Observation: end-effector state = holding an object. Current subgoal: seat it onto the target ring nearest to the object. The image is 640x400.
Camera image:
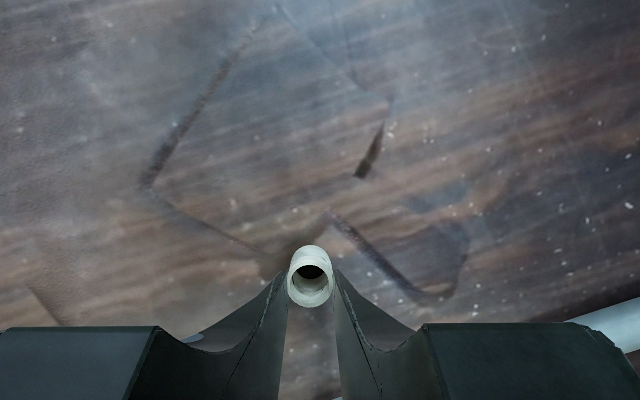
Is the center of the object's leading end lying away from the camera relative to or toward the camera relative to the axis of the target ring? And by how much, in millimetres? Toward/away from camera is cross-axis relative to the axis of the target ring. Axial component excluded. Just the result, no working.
0.3 mm away
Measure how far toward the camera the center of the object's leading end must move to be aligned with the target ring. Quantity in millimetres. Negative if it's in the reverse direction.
0.3
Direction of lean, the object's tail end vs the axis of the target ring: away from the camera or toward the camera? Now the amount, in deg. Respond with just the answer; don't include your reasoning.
5° toward
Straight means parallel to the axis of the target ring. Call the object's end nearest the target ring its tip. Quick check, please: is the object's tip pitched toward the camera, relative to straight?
No
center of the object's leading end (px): [310, 277]
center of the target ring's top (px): [310, 275]
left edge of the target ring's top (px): [288, 274]
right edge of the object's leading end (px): [332, 278]
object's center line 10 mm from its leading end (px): [309, 283]
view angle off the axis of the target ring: 20°
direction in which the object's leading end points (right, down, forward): [0.00, -0.04, 1.00]
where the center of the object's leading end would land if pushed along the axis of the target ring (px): [310, 275]
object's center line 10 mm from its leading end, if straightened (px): [309, 285]
